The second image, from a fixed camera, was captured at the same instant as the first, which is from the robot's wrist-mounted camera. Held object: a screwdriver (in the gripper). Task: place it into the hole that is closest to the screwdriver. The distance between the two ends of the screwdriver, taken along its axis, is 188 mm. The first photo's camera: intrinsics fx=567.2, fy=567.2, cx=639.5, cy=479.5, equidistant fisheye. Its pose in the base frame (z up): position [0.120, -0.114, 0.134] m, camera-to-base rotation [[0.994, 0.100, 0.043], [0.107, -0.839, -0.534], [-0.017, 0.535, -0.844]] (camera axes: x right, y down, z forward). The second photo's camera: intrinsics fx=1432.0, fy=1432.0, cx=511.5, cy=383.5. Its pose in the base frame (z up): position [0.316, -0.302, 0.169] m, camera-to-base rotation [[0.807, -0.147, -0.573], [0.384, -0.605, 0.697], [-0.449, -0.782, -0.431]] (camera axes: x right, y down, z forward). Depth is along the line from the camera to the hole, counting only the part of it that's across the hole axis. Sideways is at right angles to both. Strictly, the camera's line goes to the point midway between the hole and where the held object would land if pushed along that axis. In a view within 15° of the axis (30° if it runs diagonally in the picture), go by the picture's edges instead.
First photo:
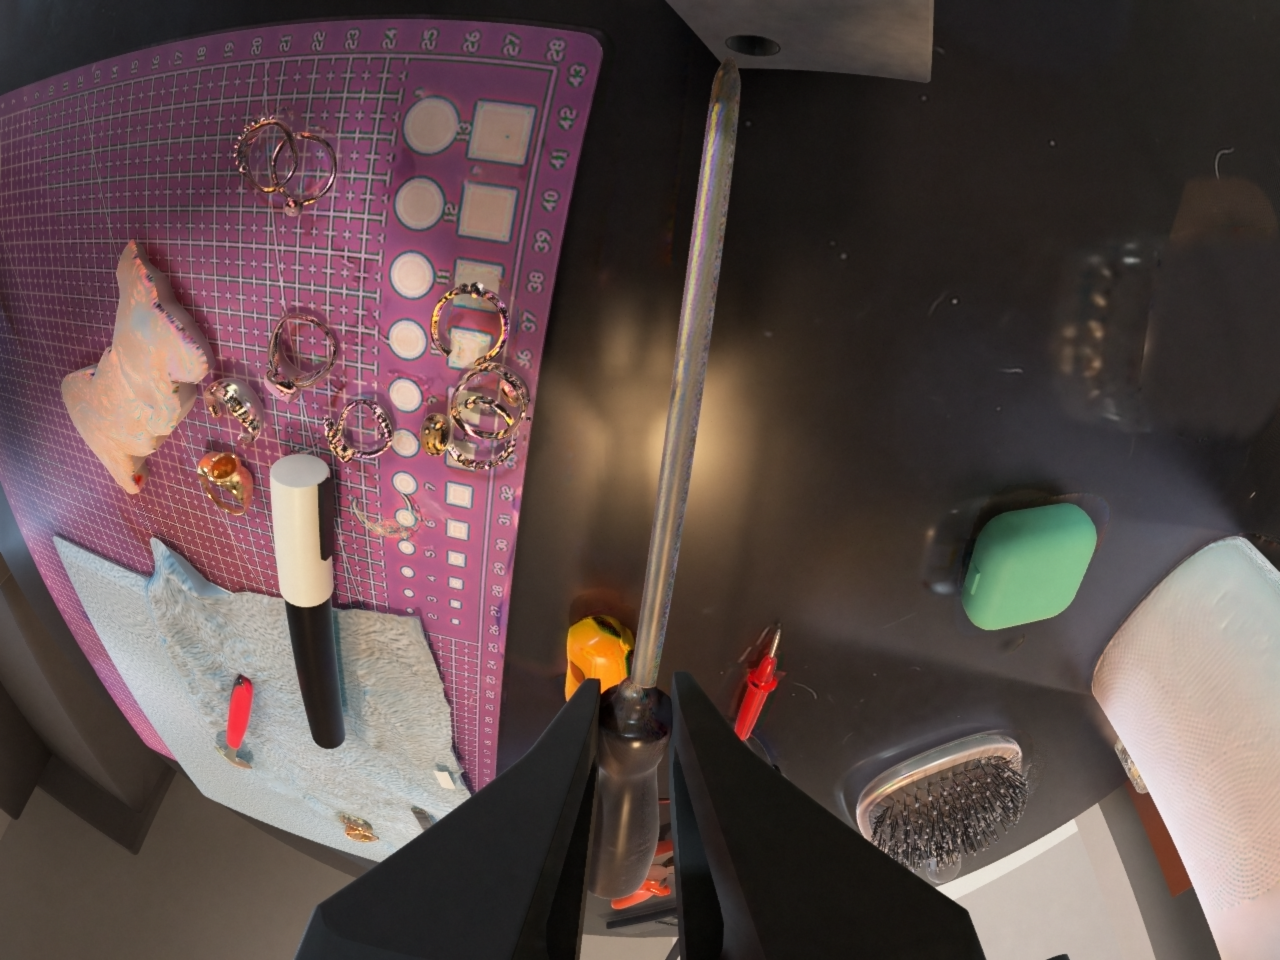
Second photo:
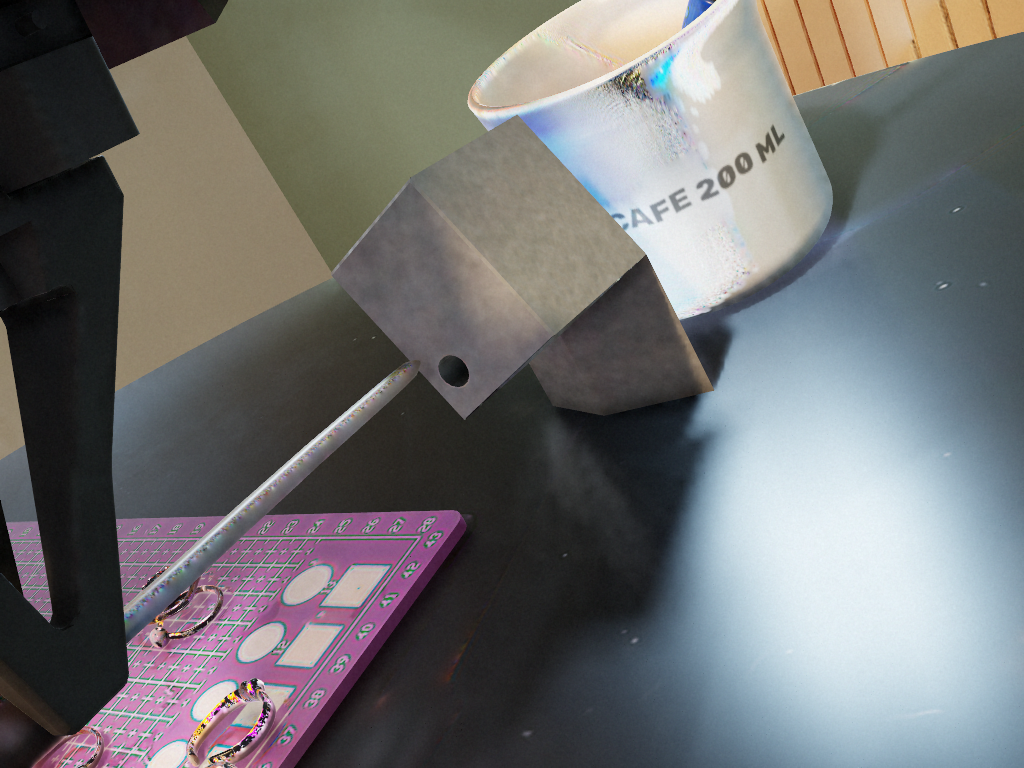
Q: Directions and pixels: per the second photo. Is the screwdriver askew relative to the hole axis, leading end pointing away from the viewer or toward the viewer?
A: Toward
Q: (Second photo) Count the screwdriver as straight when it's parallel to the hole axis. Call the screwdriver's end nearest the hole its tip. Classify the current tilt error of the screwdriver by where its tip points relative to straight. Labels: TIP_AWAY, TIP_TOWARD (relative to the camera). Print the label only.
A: TIP_TOWARD
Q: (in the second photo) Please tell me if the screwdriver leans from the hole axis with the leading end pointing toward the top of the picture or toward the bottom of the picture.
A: Up
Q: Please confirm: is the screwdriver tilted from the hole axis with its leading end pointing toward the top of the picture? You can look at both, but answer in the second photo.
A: Yes
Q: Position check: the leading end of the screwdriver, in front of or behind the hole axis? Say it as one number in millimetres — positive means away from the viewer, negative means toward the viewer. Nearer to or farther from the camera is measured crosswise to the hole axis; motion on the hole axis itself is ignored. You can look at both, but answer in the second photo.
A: 1.6
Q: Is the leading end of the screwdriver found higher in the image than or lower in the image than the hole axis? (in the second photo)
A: Higher
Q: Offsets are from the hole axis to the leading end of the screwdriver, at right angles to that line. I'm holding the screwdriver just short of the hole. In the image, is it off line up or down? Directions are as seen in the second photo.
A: up
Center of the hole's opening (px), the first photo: (752, 45)
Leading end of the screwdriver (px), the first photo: (730, 56)
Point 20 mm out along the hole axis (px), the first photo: (740, 167)
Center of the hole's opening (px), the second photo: (453, 371)
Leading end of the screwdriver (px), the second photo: (419, 361)
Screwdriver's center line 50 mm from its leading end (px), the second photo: (276, 484)
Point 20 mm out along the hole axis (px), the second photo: (403, 412)
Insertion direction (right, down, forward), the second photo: [0.47, -0.42, 0.77]
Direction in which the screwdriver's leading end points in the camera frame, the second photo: [0.48, -0.46, 0.75]
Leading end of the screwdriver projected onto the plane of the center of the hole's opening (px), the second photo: (431, 352)
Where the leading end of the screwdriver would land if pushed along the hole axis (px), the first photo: (733, 27)
